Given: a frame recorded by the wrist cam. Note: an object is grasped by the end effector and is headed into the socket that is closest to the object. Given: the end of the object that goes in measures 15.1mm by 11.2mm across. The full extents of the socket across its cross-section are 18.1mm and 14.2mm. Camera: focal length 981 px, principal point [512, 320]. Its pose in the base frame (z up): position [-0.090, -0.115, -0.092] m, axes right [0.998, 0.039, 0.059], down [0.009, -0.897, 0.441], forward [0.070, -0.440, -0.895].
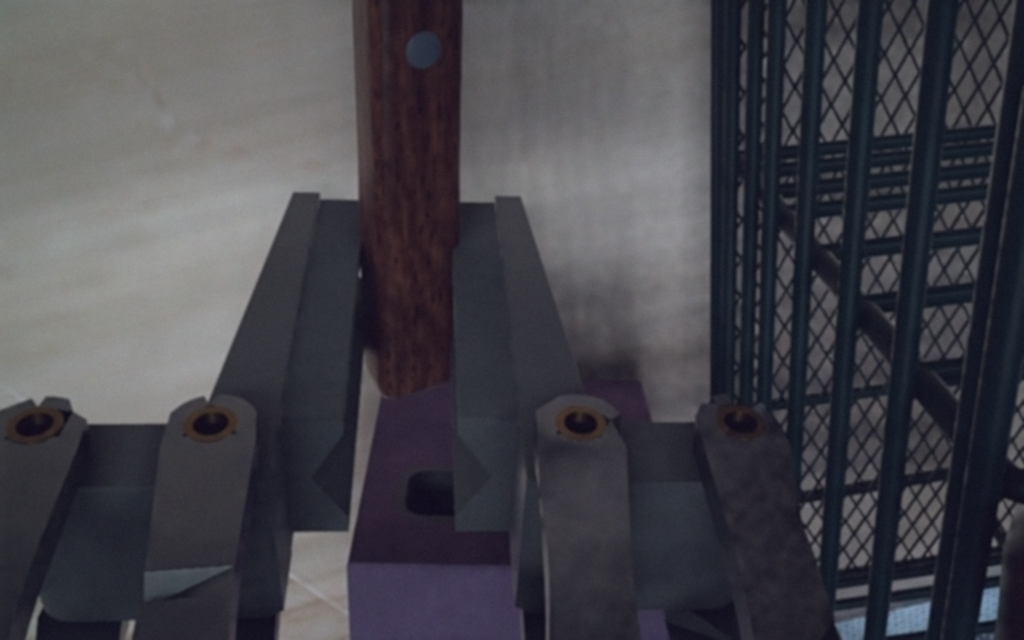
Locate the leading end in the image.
[411, 381]
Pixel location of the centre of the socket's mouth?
[453, 492]
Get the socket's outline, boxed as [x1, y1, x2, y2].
[402, 470, 501, 517]
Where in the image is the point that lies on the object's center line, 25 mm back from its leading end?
[410, 263]
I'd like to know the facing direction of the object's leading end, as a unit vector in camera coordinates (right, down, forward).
[-0.05, 0.81, 0.58]
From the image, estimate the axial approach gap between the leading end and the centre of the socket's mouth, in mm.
25
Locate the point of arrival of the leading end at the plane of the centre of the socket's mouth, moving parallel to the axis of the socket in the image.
[412, 494]
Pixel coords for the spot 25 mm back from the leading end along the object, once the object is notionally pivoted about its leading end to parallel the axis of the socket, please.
[410, 251]
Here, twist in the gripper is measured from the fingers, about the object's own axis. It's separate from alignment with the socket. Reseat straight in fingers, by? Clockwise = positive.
+25°
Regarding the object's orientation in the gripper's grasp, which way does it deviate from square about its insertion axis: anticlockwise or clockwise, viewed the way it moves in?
Anticlockwise
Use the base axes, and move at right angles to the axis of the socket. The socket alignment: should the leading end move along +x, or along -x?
+x
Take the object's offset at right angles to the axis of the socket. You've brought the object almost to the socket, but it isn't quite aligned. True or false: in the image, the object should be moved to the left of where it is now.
False
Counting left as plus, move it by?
-8 mm
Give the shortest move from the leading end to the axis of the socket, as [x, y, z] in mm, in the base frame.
[7.9, 0.0, -0.5]
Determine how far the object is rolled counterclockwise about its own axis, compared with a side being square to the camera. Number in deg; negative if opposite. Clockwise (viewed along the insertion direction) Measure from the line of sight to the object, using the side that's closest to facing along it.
24
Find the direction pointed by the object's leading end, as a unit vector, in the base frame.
[0.00, -0.99, -0.17]
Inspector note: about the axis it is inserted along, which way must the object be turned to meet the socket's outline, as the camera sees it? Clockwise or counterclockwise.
clockwise
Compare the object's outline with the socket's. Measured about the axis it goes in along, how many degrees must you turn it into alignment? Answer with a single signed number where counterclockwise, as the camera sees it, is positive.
-28 degrees
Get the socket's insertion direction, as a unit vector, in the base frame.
[0.00, -1.00, 0.00]
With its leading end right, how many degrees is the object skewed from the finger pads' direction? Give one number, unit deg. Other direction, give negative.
0
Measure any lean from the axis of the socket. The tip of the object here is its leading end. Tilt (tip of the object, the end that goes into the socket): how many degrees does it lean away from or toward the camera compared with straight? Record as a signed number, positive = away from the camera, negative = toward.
10°
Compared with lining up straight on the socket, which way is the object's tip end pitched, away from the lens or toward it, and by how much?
Away from the lens, 10°
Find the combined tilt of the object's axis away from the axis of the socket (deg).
10
